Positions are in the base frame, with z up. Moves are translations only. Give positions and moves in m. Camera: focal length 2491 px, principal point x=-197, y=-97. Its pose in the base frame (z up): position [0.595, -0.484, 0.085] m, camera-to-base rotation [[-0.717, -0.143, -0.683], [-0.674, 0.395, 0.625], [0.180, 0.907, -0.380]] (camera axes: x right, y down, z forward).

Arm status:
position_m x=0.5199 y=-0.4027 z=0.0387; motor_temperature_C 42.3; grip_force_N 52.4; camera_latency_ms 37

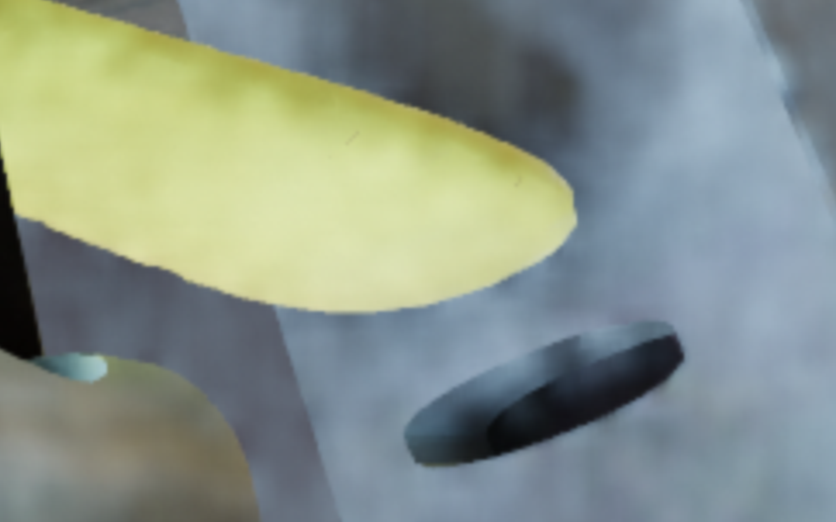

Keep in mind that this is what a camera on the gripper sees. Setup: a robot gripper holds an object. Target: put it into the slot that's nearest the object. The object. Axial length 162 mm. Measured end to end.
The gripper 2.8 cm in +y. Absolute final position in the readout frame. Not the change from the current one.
x=0.5199 y=-0.3747 z=0.0387
